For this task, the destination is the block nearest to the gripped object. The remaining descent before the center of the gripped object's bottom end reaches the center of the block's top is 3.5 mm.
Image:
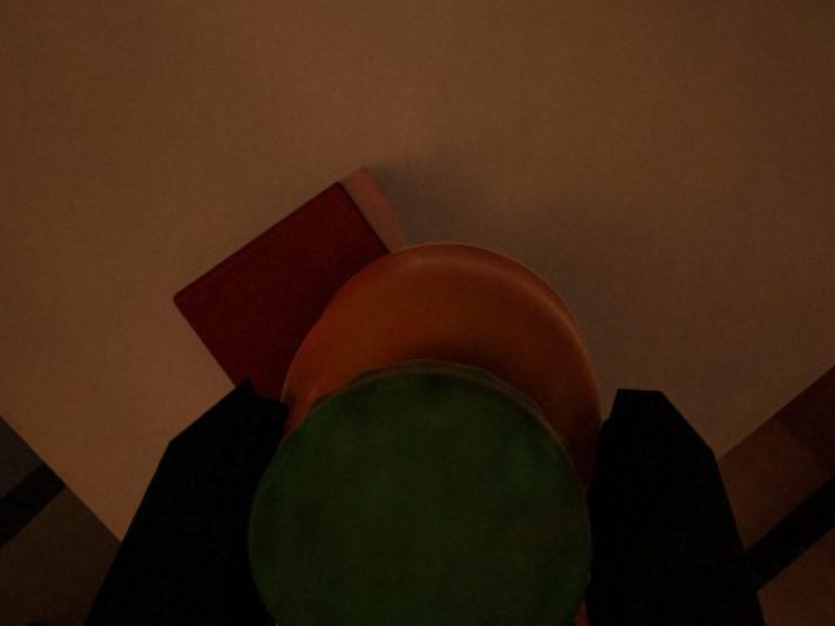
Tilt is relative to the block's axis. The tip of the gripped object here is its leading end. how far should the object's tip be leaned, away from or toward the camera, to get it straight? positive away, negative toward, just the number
+5°
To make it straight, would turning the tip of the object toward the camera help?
No
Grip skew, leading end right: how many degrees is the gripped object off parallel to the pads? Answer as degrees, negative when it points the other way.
0
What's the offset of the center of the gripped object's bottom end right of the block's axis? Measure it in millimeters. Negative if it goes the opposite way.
7.5
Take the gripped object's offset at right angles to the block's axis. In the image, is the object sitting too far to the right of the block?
Yes
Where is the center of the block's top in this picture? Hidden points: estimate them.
(380, 420)
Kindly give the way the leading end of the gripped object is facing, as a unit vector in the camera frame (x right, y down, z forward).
[0.09, -0.26, 0.96]
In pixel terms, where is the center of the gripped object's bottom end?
(447, 376)
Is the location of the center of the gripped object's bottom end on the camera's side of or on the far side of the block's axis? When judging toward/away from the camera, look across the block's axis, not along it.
Camera's side
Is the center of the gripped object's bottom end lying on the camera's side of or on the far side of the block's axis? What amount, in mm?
9.3 mm to the camera's side
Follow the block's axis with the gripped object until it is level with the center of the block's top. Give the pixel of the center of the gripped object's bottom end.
(448, 368)
